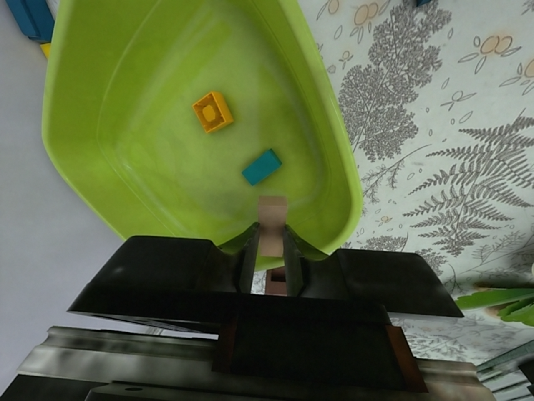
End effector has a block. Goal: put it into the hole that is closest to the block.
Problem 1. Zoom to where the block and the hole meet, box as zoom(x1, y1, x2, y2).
zoom(210, 170, 350, 310)
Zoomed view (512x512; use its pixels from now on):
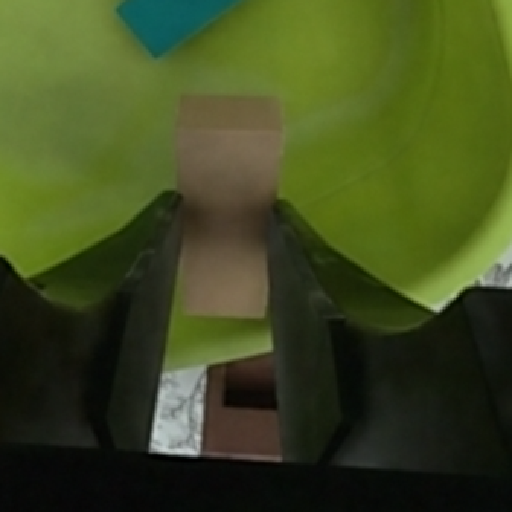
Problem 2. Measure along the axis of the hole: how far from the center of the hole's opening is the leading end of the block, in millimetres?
71.0 mm
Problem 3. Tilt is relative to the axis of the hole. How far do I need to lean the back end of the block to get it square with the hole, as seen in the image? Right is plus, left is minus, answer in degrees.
-2°
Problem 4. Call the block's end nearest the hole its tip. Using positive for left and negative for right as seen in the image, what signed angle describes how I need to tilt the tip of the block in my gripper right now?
-2°
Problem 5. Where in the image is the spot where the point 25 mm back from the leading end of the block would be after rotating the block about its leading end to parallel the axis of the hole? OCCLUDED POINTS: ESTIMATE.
(222, 255)
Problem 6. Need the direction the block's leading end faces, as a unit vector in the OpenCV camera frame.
[0.00, 0.78, 0.62]
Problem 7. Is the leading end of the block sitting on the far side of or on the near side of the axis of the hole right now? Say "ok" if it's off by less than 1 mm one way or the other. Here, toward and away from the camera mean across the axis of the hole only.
far side
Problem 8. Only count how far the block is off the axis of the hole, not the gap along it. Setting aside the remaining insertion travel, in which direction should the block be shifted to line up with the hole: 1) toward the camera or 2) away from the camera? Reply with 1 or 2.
1
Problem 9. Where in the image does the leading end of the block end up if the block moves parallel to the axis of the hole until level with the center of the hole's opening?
(227, 380)
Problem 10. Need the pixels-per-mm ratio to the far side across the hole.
2.6
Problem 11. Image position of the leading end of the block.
(224, 297)
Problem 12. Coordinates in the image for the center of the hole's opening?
(255, 386)
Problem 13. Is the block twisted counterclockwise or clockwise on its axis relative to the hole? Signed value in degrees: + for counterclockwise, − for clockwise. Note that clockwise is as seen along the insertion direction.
1
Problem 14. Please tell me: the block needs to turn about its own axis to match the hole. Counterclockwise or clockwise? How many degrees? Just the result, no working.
1 deg clockwise
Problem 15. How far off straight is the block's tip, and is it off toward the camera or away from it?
7°, toward the camera
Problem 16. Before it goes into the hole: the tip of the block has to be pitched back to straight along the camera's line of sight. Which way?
Away from the lens
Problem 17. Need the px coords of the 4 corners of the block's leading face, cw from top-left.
(186, 275), (263, 279), (264, 319), (182, 315)
